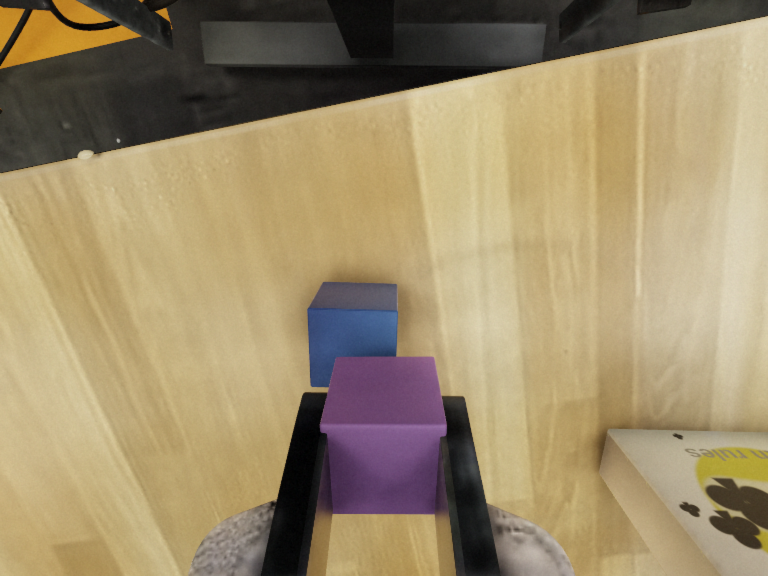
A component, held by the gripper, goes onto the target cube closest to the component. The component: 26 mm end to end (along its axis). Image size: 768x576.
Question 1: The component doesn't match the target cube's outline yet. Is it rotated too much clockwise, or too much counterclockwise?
It's rotated too much counterclockwise.
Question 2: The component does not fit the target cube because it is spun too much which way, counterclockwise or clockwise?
counterclockwise
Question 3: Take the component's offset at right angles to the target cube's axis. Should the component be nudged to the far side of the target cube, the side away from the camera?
No
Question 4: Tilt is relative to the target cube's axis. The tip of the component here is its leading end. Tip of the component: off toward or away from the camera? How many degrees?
Toward, 4°
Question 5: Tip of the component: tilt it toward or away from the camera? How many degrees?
Away, 4°
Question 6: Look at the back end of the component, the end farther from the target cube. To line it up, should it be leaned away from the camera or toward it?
Toward it
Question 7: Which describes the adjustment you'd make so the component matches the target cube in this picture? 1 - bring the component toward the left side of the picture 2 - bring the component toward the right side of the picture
1
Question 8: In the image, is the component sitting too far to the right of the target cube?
Yes
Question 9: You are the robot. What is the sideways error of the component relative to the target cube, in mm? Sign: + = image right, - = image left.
+11 mm
